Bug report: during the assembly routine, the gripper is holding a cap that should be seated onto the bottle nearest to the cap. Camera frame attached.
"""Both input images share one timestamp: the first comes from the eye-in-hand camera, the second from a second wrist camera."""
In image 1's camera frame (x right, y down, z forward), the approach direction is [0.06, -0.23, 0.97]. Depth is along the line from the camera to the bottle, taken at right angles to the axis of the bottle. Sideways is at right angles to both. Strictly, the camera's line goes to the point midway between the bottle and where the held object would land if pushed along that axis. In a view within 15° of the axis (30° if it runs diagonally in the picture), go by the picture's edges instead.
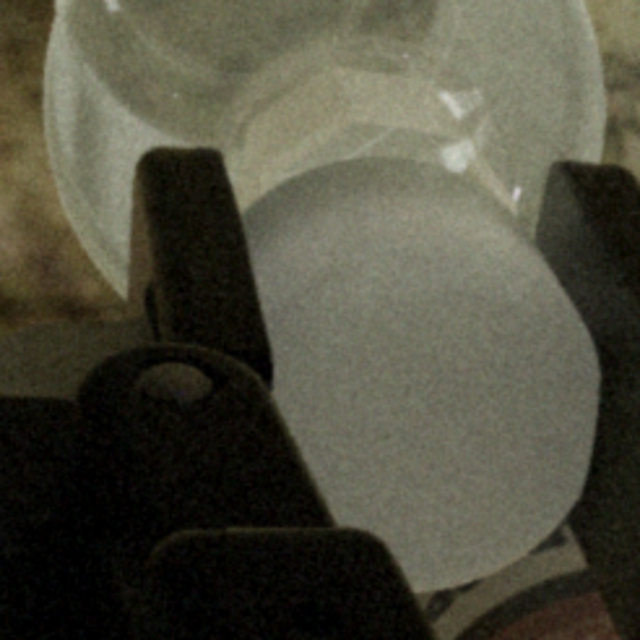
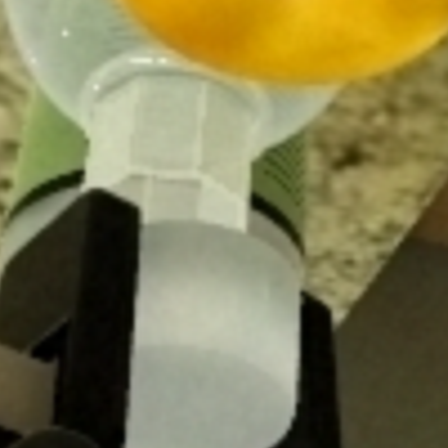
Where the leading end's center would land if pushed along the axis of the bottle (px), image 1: (350, 277)
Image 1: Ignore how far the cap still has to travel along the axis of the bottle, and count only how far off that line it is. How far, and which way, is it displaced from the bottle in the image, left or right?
3.8 mm left
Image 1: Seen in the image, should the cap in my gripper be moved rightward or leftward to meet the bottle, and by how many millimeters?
Rightward, 3.8 mm
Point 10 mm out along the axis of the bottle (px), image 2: (158, 279)
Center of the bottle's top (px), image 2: (165, 218)
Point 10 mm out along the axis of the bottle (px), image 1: (398, 272)
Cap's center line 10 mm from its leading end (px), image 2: (182, 356)
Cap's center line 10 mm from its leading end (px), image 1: (392, 377)
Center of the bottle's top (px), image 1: (381, 236)
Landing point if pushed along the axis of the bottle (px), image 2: (196, 213)
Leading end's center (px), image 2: (188, 291)
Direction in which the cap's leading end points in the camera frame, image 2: [-0.02, -0.74, 0.68]
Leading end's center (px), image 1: (369, 325)
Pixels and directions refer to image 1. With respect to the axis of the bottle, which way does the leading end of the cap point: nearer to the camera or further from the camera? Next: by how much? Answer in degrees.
5 degrees nearer
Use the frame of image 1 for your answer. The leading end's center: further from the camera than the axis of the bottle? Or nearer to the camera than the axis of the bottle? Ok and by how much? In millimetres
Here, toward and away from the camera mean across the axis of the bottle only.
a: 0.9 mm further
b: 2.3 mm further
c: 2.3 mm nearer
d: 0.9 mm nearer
b
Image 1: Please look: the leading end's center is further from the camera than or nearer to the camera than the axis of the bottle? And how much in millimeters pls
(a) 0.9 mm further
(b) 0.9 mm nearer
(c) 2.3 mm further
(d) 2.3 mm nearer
c
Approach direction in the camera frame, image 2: [0.00, -0.79, 0.61]
